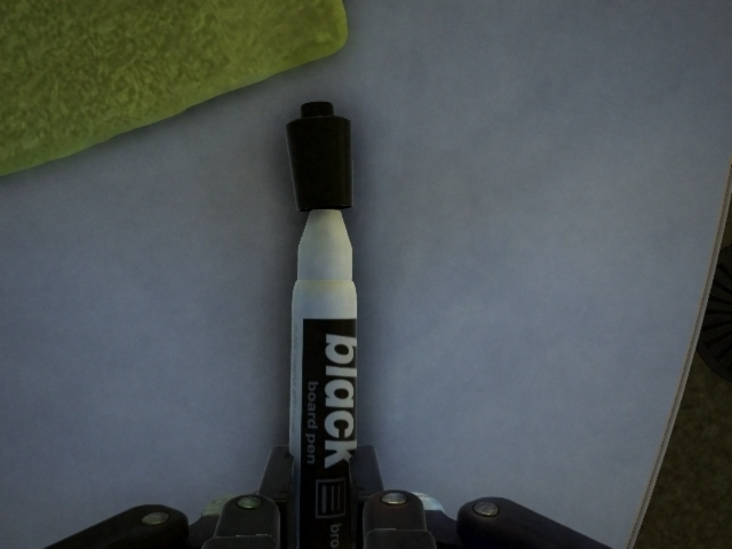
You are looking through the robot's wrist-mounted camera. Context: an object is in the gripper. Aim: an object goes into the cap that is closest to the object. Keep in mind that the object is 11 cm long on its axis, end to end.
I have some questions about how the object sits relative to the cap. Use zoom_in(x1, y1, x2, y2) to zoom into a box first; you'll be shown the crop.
zoom_in(230, 140, 460, 370)
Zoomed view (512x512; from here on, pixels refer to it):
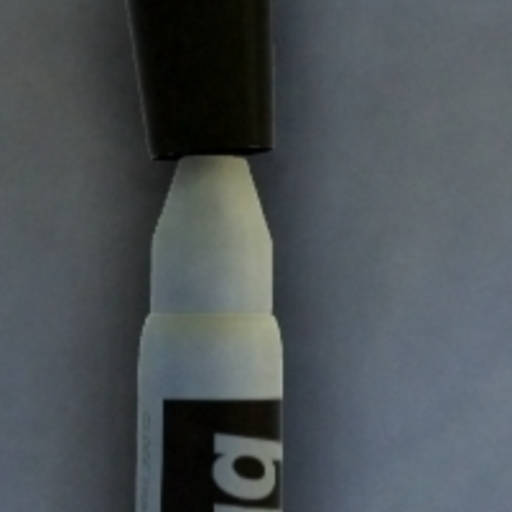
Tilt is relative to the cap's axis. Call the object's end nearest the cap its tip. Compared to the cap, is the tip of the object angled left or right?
Right.
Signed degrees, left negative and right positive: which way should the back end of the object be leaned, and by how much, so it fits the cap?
+5.4°
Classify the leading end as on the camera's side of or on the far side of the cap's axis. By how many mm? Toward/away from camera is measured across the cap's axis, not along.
Hard to tell from this view: somewhere between 7 mm to the camera's side and 9 mm to the far side. I'd look again from closer, or from another side.
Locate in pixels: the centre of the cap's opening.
[212, 152]
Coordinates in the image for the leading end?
[213, 160]
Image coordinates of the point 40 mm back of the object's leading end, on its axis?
[209, 493]
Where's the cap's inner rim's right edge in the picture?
[272, 147]
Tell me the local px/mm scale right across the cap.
8.2
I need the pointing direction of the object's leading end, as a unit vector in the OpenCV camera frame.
[0.01, -1.00, 0.04]
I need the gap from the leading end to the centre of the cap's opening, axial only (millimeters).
1 mm
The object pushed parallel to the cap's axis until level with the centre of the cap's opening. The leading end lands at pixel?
[212, 151]
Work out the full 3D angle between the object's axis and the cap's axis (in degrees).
6.5°
